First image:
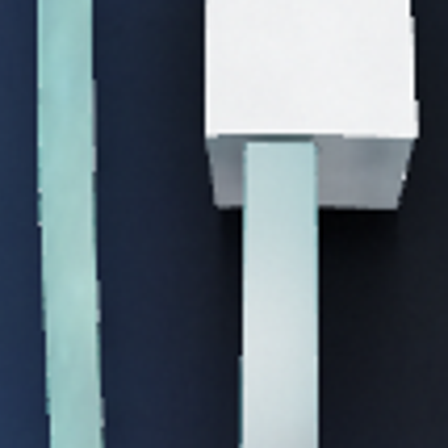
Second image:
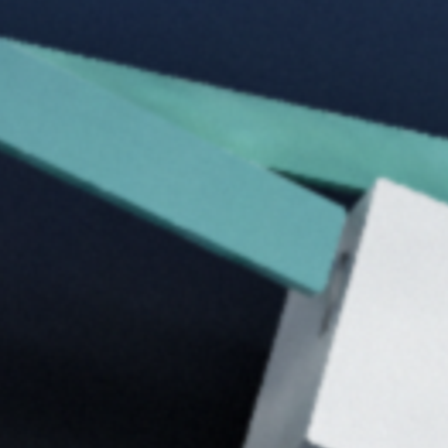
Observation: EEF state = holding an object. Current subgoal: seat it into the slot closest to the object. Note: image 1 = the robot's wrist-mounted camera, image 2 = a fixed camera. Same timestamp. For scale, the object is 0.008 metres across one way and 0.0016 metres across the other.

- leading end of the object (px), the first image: (280, 146)
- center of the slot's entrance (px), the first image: (282, 149)
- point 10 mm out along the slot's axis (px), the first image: (282, 218)
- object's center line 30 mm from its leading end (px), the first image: (279, 363)
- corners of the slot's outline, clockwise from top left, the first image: (244, 145), (320, 145), (319, 154), (245, 154)
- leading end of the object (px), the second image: (332, 254)
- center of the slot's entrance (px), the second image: (335, 289)
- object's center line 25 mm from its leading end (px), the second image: (54, 120)
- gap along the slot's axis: 2.1 mm
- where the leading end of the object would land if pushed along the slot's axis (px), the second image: (356, 264)
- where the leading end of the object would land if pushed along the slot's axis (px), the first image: (280, 131)
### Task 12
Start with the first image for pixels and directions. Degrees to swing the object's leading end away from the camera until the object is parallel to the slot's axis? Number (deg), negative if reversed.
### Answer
-7
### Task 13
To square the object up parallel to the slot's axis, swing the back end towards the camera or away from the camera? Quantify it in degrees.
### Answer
away, 7 degrees
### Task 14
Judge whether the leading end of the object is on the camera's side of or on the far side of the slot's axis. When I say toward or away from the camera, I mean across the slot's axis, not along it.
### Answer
camera's side
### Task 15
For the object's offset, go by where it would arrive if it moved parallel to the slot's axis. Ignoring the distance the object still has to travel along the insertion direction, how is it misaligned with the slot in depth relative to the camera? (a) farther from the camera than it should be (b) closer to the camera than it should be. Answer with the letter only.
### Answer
b
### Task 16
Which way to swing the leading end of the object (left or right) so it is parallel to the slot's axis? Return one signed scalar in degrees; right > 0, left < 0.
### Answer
0
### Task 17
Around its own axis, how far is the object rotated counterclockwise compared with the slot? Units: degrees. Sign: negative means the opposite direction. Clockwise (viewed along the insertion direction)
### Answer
-2
